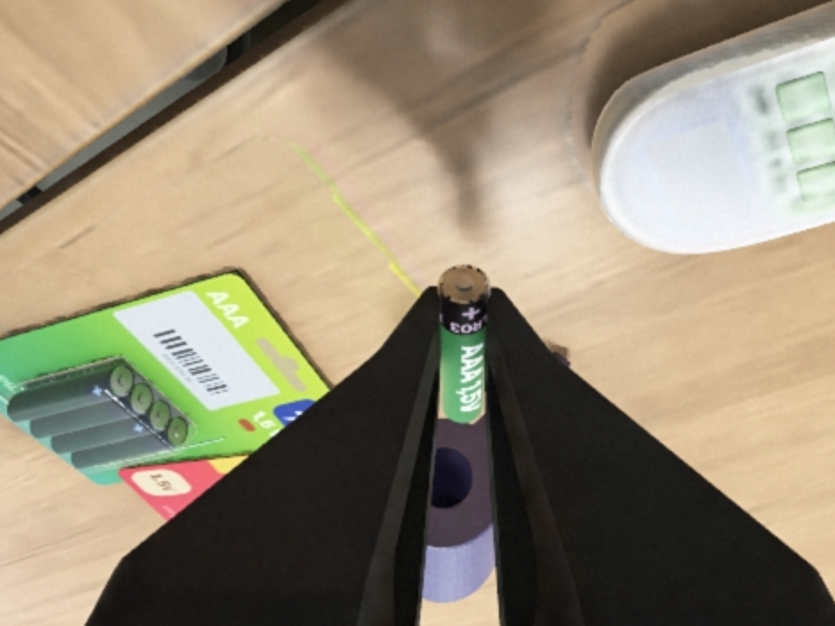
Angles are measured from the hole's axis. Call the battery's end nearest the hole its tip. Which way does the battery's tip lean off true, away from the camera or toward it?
Away
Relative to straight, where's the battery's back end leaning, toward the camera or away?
It's leaning toward the camera.
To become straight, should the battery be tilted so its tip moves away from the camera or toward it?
It should be tilted so its tip moves toward the camera.
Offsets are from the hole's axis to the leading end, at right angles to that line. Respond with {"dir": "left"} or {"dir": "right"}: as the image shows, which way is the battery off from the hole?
{"dir": "right"}
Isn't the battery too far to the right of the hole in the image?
Yes
